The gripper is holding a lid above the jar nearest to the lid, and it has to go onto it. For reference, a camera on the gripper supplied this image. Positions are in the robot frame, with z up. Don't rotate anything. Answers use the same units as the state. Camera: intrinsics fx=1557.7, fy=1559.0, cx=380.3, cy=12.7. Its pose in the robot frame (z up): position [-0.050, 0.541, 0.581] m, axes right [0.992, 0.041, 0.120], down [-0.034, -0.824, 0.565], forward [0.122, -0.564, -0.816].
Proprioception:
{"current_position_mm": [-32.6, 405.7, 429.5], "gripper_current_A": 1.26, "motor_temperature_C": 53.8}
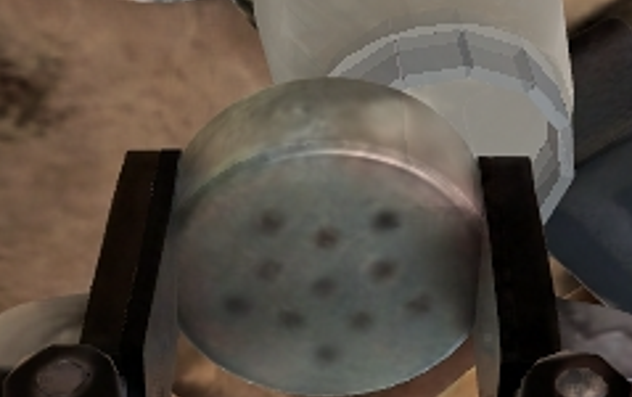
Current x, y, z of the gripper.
[-32.6, 405.7, 429.5]
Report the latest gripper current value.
1.26 A
